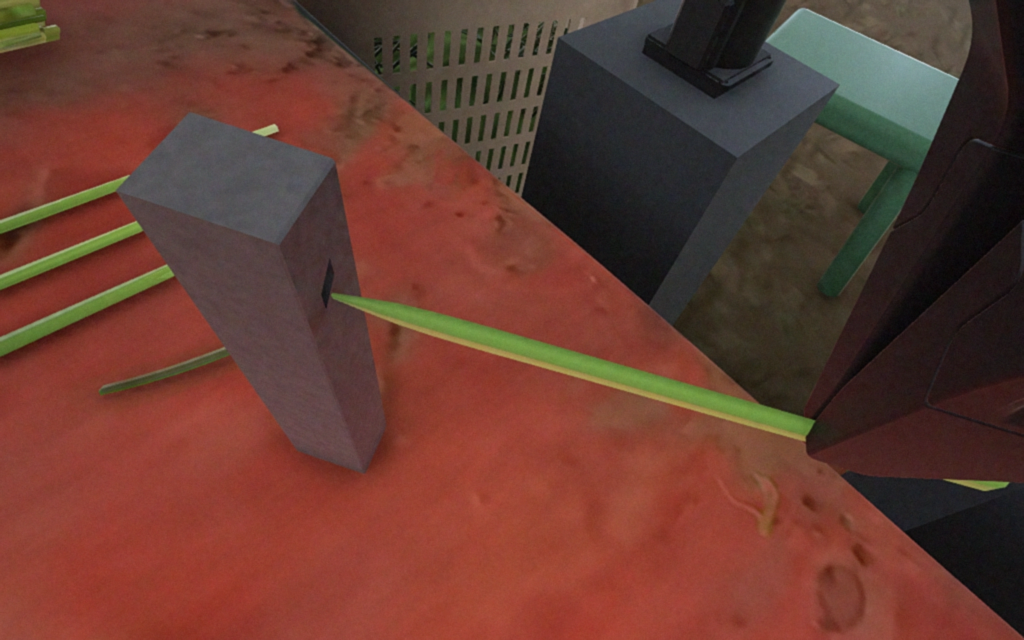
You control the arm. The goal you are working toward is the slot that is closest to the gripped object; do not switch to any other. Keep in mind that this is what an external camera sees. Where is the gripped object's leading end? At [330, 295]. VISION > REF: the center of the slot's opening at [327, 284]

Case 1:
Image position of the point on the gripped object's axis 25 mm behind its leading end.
[468, 334]
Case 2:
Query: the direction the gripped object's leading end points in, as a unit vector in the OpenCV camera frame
[-0.96, -0.27, 0.10]
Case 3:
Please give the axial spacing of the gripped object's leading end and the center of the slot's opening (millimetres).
0
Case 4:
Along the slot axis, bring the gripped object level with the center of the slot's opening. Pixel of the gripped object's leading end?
[328, 294]
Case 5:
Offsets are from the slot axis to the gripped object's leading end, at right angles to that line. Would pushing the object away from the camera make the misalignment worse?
Yes
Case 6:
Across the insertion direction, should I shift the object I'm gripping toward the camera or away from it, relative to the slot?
I should shift it toward the camera.
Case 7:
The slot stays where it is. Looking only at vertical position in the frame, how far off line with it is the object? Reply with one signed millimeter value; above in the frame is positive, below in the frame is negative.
-2 mm
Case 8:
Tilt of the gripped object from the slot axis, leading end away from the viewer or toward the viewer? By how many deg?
4 deg away
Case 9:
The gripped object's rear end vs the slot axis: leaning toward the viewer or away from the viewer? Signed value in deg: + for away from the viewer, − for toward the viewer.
-4
